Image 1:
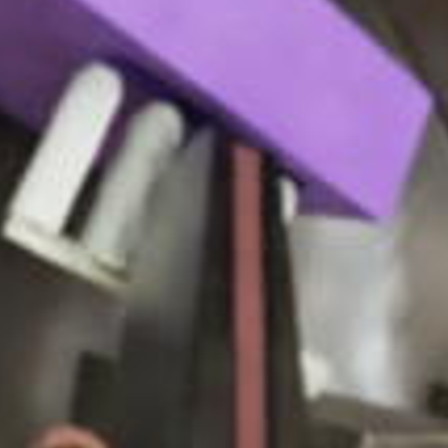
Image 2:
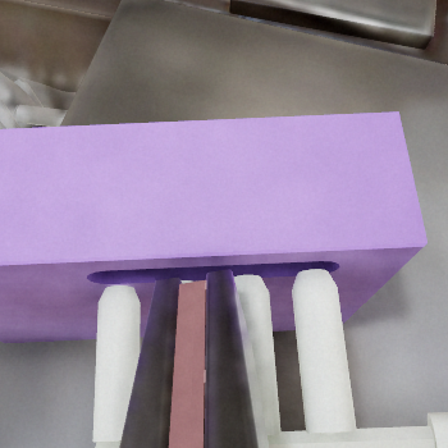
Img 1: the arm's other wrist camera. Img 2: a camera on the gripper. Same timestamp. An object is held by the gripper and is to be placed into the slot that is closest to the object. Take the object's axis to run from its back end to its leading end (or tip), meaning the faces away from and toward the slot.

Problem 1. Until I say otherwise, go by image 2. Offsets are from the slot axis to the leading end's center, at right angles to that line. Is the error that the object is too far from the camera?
Yes

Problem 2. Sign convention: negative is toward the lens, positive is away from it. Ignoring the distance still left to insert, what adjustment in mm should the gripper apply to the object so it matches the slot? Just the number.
-3.7

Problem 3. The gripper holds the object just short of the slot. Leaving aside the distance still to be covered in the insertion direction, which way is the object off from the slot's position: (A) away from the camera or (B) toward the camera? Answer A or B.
A
